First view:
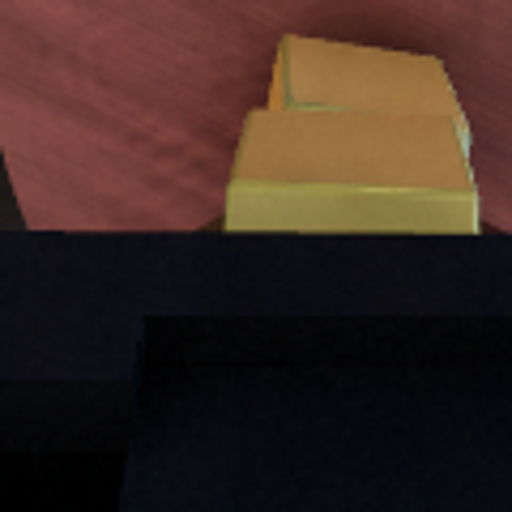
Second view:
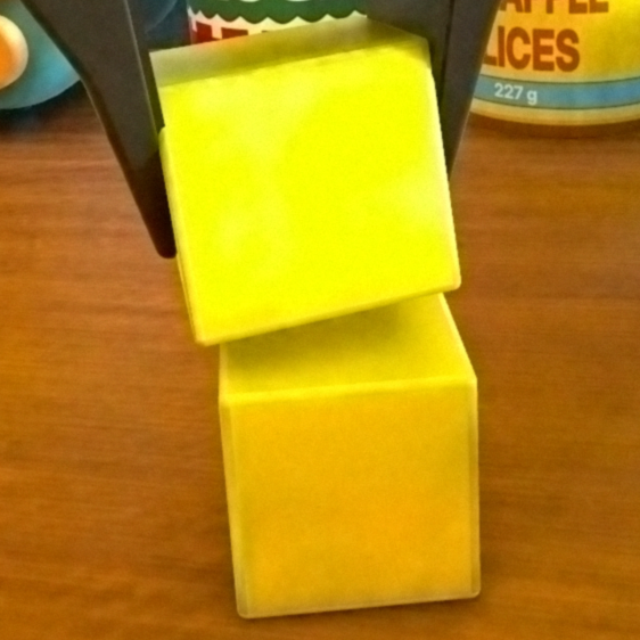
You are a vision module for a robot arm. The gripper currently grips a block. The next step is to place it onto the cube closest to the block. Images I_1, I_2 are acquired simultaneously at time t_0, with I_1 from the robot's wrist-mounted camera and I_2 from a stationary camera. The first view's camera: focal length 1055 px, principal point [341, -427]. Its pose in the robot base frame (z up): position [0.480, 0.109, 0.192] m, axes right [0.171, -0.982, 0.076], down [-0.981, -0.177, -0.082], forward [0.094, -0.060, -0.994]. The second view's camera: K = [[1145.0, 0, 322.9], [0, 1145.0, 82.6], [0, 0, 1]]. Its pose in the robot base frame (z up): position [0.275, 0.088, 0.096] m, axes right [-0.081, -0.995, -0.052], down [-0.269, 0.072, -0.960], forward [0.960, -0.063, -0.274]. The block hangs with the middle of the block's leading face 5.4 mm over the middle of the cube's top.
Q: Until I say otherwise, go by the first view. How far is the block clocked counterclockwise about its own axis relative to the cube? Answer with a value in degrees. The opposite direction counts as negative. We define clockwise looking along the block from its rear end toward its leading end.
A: 8

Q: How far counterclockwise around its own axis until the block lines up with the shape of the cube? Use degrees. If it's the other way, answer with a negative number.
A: -8

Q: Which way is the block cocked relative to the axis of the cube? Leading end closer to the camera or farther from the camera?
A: Farther

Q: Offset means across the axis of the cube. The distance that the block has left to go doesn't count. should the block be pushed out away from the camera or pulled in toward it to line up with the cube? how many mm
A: pushed out away from the camera, 3.1 mm

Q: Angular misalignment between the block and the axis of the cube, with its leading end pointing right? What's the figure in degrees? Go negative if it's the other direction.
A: 3

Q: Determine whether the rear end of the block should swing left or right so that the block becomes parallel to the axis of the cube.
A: Right
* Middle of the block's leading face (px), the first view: [347, 219]
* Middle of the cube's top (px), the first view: [361, 218]
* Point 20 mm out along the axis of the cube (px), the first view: [376, 300]
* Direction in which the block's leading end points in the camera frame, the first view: [0.00, 0.19, 0.98]
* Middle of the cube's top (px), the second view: [337, 325]
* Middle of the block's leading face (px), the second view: [309, 279]
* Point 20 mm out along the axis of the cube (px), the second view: [328, 171]
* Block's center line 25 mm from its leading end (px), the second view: [276, 80]
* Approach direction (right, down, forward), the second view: [0.05, 0.96, 0.27]
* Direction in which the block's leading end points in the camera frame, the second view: [0.15, 0.97, 0.18]
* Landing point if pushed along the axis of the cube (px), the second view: [311, 319]
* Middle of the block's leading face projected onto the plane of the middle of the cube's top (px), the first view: [344, 200]
